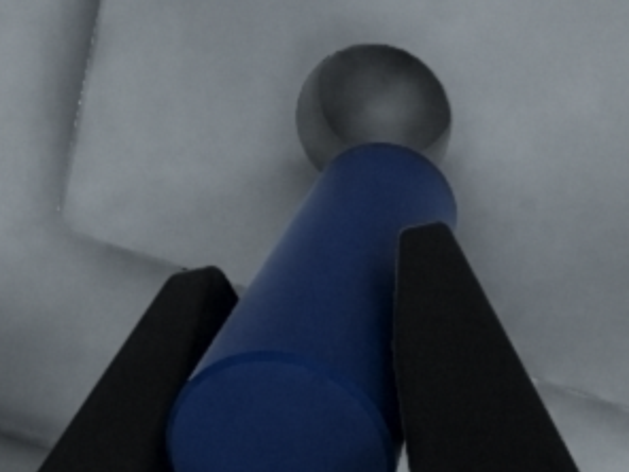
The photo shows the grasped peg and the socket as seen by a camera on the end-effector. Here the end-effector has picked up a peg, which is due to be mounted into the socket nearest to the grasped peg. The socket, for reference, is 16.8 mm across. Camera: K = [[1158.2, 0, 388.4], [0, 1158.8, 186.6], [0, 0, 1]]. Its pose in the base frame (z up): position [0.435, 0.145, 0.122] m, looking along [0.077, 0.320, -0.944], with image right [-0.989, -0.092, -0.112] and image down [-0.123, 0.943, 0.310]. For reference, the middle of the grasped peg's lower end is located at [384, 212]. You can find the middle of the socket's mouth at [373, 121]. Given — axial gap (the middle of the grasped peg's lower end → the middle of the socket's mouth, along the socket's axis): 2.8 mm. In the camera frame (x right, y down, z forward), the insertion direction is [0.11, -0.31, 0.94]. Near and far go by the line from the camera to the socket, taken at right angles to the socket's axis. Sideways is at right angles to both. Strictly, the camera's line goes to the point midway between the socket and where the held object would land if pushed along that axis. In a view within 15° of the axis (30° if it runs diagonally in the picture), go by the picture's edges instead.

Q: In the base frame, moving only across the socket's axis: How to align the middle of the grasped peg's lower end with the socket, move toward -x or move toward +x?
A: +x
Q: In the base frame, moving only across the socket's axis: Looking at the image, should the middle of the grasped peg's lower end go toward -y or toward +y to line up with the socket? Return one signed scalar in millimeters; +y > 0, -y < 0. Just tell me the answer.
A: -9.2
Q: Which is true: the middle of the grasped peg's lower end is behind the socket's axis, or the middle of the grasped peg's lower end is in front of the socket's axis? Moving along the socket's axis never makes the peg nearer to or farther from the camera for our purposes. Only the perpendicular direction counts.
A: behind
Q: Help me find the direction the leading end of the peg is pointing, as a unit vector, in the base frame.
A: [-0.02, -0.02, -1.00]
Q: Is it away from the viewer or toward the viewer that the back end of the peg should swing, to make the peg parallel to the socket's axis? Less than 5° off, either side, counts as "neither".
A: neither
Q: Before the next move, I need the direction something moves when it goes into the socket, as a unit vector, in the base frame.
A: [0.00, 0.00, -1.00]
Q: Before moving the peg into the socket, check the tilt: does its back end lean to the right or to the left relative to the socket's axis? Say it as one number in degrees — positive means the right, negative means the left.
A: -1.1
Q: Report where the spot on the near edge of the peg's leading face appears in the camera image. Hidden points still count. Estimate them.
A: [411, 146]
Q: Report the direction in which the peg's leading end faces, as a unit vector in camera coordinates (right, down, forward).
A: [0.14, -0.32, 0.94]
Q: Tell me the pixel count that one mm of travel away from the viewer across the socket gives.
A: 8.9
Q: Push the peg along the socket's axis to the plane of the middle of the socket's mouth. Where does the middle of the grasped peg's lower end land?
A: [387, 203]
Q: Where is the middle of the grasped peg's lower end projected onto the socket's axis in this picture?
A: [369, 127]
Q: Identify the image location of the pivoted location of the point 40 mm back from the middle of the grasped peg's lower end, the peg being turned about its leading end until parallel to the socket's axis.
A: [323, 385]
